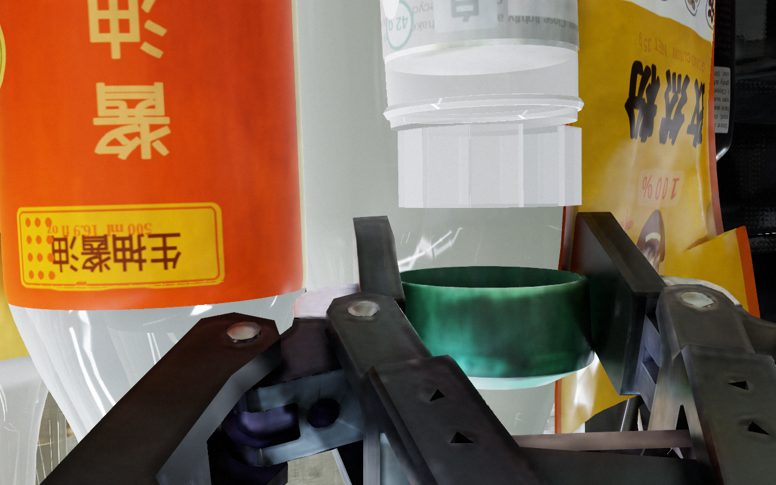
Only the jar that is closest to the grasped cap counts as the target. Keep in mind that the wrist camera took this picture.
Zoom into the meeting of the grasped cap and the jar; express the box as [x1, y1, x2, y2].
[340, 130, 660, 450]
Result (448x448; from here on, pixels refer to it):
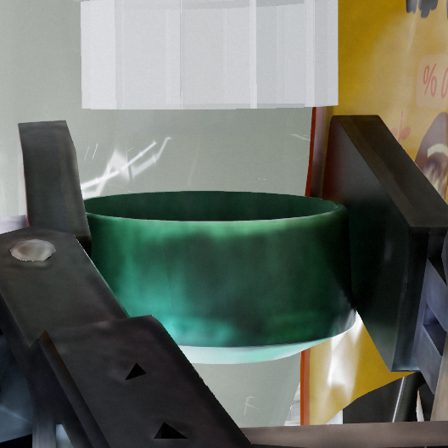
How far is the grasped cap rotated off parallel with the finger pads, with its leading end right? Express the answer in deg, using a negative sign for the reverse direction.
0
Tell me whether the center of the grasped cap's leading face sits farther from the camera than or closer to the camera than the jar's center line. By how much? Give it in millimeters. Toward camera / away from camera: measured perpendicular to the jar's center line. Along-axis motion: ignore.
Unclear from this view: somewhere between 17.0 mm closer and 8.0 mm farther. A closer look or another angle would help.
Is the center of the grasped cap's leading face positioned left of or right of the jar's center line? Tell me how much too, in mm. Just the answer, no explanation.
Left, 0.5 mm
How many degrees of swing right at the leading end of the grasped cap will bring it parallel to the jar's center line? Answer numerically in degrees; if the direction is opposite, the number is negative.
-1
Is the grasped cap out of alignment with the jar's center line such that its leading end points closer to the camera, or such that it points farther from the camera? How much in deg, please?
0°
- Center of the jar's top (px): (205,107)
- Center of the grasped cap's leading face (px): (203,204)
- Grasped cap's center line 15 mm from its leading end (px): (204,307)
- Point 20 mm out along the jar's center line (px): (208,248)
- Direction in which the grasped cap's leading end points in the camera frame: [-0.01, -1.00, -0.07]
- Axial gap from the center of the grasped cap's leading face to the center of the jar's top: 13.9 mm
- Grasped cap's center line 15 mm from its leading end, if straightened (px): (205,307)
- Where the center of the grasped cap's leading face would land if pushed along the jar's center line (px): (202,107)
